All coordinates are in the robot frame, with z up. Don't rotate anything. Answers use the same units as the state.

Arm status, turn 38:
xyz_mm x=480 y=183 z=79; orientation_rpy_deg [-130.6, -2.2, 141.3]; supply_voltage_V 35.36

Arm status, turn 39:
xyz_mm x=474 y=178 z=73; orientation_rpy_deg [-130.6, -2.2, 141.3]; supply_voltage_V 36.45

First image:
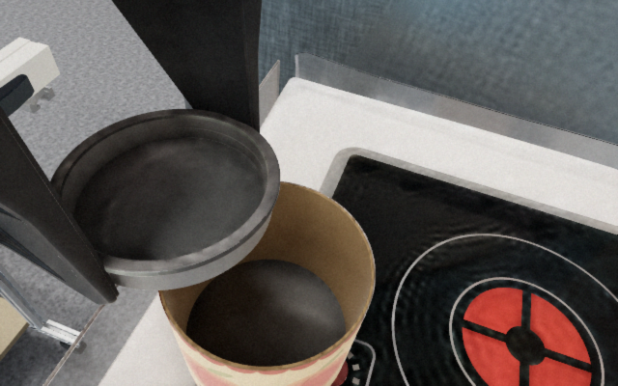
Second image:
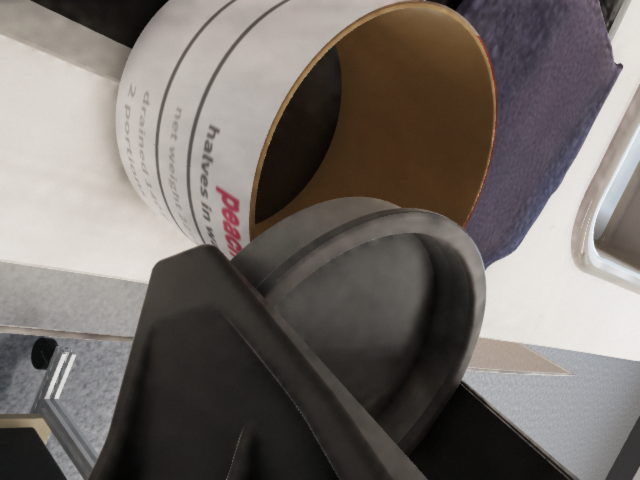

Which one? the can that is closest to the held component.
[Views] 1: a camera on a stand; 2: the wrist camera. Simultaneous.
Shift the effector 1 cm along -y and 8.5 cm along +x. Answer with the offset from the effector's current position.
x=85 y=-10 z=0
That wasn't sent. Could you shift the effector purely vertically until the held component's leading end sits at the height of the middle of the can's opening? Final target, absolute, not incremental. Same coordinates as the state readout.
x=474 y=178 z=69
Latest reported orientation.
[-130.6, -2.2, 141.3]
